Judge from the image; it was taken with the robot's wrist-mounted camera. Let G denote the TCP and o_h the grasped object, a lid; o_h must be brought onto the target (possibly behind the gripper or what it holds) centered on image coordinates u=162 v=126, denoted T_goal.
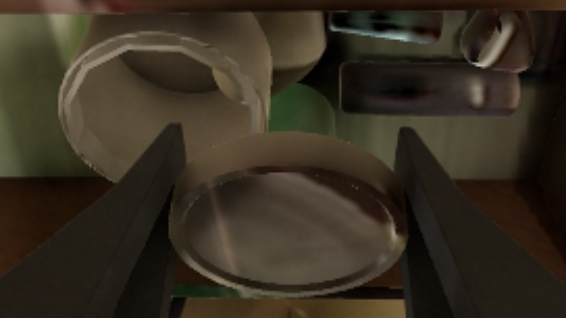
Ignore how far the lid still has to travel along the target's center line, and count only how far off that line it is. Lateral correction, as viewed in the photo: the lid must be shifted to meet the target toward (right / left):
Left

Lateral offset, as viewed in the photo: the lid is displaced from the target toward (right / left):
Right

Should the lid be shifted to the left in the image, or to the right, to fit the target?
It should be shifted to the left.

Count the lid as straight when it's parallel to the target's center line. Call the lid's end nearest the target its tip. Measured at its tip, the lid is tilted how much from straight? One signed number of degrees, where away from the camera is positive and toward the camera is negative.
-10°

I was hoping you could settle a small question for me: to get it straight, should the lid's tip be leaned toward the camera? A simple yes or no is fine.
No

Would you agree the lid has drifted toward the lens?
No
